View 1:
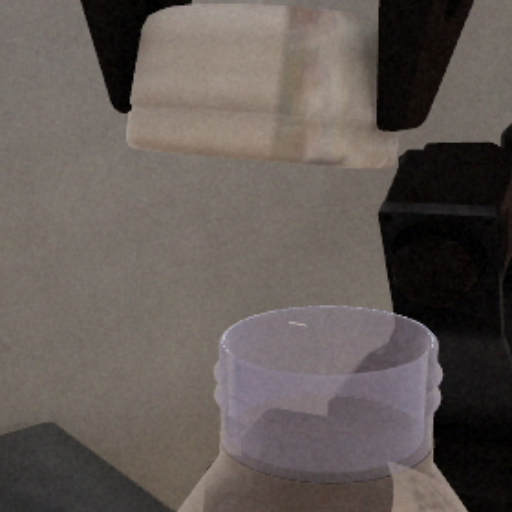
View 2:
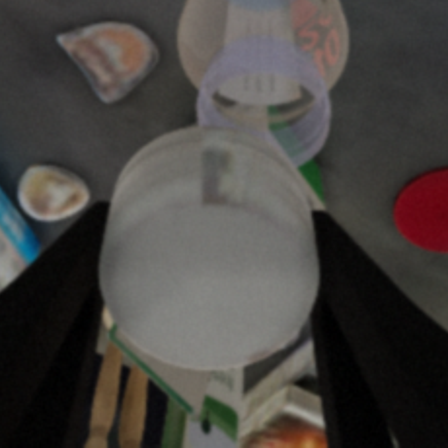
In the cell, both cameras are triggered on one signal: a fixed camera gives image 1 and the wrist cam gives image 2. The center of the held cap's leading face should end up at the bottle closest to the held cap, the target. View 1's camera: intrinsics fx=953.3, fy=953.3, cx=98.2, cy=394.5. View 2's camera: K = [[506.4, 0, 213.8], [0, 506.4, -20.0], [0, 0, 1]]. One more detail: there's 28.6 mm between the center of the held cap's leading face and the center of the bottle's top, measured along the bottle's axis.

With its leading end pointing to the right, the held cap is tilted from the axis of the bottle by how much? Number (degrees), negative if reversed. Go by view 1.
-7
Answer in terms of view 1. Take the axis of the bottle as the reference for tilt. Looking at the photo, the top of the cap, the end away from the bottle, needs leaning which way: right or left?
left
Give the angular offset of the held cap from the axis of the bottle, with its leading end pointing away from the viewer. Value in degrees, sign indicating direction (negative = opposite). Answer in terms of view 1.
-9
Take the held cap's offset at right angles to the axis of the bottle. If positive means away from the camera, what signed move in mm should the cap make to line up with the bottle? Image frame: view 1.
-3.7 mm
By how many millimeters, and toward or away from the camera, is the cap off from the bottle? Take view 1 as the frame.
3.7 mm away from the camera.
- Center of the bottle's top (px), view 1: [325, 337]
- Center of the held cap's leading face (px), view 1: [257, 159]
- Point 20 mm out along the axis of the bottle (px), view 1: [327, 215]
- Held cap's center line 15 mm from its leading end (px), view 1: [268, 58]
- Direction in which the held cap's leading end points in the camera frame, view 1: [-0.08, 0.96, 0.26]
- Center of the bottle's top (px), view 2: [263, 125]
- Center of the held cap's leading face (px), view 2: [210, 210]
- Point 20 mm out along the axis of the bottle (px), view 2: [263, 183]
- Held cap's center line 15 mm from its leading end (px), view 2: [209, 264]
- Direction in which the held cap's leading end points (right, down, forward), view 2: [0.01, -0.23, 0.97]
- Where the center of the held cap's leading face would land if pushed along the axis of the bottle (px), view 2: [219, 122]
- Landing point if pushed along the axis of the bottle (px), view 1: [258, 330]
